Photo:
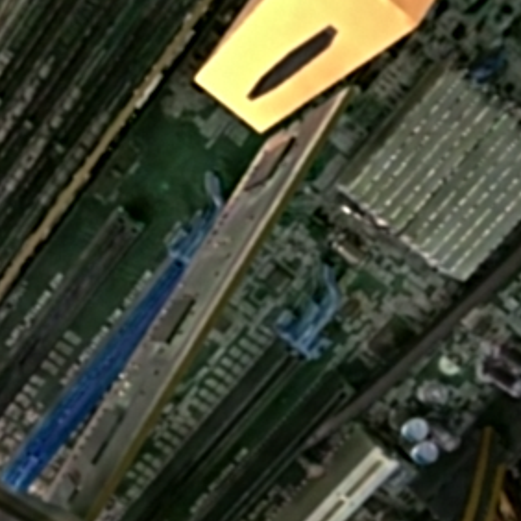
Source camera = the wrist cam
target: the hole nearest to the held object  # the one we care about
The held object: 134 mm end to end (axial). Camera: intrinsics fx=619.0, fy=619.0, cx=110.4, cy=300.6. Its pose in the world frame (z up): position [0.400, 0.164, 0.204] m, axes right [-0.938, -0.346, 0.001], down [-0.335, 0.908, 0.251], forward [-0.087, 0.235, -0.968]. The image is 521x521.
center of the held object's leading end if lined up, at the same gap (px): (263, 101)
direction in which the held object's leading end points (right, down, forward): [0.53, -0.83, 0.15]
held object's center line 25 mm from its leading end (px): (241, 223)

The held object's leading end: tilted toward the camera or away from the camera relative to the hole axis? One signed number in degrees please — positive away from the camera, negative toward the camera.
0
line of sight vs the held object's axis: 59°
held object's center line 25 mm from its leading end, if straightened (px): (238, 221)
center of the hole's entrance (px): (285, 68)
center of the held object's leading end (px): (306, 117)

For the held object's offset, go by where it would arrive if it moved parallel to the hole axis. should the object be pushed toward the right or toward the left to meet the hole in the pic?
toward the left

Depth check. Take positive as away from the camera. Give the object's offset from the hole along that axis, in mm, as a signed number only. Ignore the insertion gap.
-3.3

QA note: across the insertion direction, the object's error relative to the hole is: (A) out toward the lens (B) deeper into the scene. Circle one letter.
A
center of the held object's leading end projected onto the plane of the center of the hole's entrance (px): (329, 84)

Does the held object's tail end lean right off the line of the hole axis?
yes

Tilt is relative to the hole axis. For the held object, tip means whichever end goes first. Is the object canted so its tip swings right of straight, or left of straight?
Left

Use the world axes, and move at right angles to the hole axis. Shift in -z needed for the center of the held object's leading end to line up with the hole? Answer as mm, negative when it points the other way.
+4.8

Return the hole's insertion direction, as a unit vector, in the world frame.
[-0.26, -0.90, -0.34]

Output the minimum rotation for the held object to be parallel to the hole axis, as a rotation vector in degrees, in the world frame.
[0, 1, -1]
